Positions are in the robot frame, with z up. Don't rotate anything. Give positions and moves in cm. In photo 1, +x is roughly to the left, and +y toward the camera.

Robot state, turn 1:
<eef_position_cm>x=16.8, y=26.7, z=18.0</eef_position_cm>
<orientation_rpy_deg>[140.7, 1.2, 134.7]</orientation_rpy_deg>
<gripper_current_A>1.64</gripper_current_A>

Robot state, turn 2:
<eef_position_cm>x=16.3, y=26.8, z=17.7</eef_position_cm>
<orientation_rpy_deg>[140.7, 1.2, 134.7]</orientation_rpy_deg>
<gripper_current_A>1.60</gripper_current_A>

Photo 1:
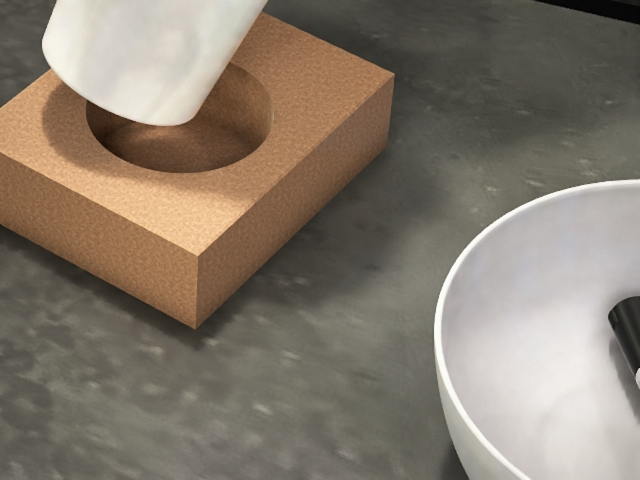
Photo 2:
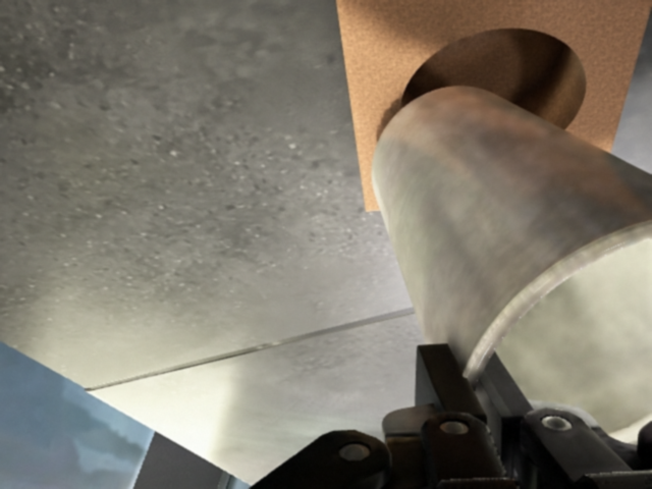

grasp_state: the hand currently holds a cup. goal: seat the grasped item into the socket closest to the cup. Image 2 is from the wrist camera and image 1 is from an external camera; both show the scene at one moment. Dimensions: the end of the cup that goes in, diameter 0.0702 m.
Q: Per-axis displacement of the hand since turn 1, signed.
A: x=-0.5, y=0.1, z=-0.3
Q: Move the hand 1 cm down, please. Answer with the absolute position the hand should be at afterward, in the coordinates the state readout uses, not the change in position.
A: x=16.3, y=26.8, z=16.7
